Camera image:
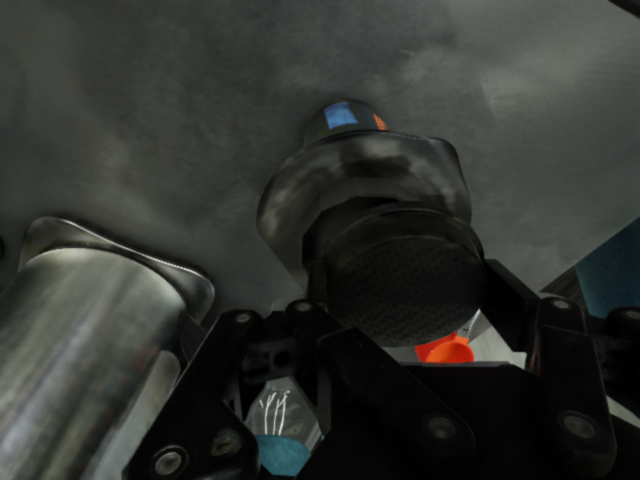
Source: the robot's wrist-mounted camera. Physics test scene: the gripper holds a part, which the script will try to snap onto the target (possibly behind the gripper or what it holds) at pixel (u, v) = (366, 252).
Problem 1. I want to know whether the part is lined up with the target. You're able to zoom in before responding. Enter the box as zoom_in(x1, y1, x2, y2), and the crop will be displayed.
zoom_in(200, 40, 580, 420)
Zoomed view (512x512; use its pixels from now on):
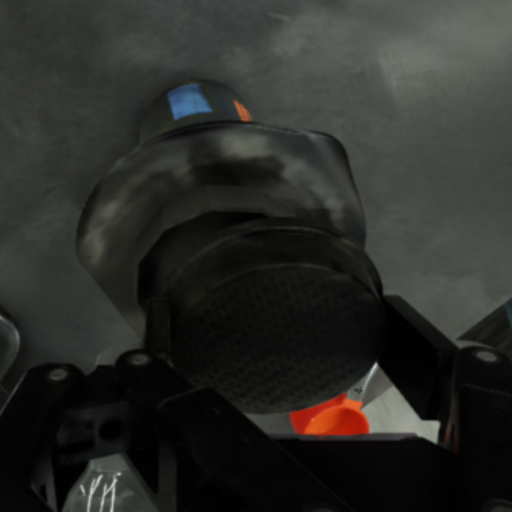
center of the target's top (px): (223, 286)
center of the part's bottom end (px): (267, 309)
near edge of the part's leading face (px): (249, 220)
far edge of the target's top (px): (240, 349)
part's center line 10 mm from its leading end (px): (272, 330)
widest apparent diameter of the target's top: 186 px
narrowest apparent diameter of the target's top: 144 px
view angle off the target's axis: 39°
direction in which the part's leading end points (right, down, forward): [0.00, -0.62, 0.79]
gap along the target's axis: 4.6 mm
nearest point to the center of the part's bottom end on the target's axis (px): (225, 295)
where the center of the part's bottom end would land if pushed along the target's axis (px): (264, 300)
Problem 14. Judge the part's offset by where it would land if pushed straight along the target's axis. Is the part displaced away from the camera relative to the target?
Yes
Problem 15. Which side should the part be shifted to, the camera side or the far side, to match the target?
The camera side, 10.1 mm.
